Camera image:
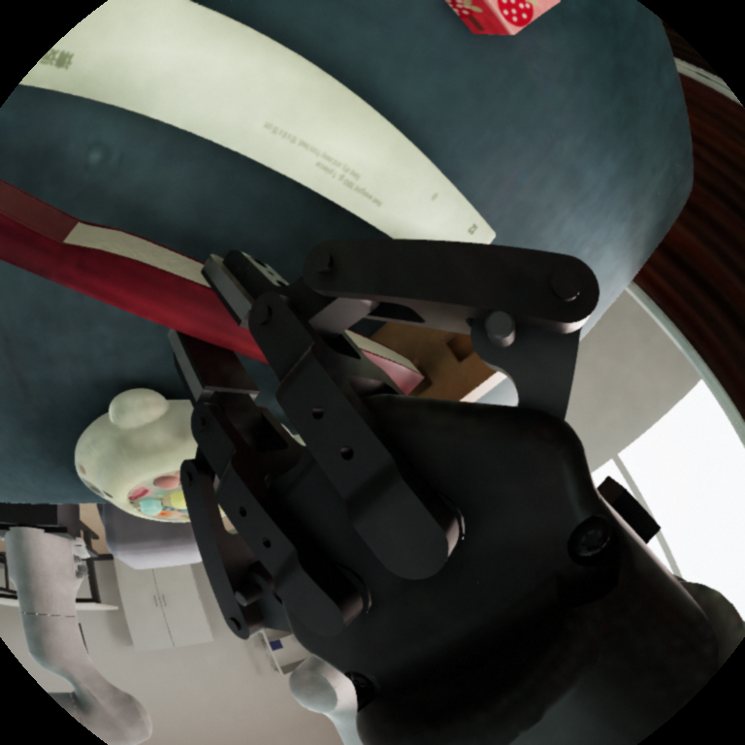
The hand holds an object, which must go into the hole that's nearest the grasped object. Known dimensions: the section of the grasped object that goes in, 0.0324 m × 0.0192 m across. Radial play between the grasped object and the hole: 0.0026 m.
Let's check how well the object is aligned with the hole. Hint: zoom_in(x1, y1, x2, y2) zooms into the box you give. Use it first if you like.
zoom_in(370, 350, 490, 470)
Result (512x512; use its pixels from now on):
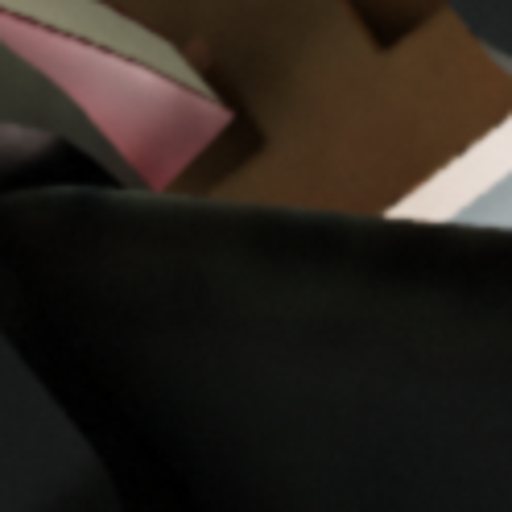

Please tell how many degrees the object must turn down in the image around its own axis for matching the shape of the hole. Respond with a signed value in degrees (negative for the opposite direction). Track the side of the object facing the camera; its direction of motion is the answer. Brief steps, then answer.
Across its leading end, its midline runs from (63, 215) to (201, 76)
Matched to the hole, that would run from (57, 205) to (208, 85)
So it's rolled about 8° up in the image
Final answer: 8

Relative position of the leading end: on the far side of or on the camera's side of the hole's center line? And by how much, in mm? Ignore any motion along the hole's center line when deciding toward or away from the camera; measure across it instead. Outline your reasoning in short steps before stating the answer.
Leading end at (131, 147), hole at (149, 156)
Gap along the axis ≈ 10.3 mm
Pushed straight in, it lands at (162, 160)
Its miss has a component of 13.8 px towards the camera
Scale that way ≈ 5.07 px/mm
Offset = 13.8 / 5.07 = 2.7 mm
Final answer: Camera's side, 2.7 mm

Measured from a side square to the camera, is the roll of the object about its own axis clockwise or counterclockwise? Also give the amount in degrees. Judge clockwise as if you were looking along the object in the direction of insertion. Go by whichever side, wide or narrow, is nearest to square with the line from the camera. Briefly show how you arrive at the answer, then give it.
Across its leading end, its midline runs from (63, 215) to (201, 76)
Square to the camera, that would run from (92, 239) to (170, 54)
So it's rolled about 25° clockwise
Final answer: Clockwise, 25°
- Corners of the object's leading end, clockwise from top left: (168, 36), (236, 117), (94, 257), (33, 174)
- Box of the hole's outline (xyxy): [38, 33, 270, 277]
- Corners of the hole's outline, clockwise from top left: (38, 165), (200, 33), (270, 144), (96, 277)
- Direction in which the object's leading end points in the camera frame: [0.55, 0.23, 0.80]
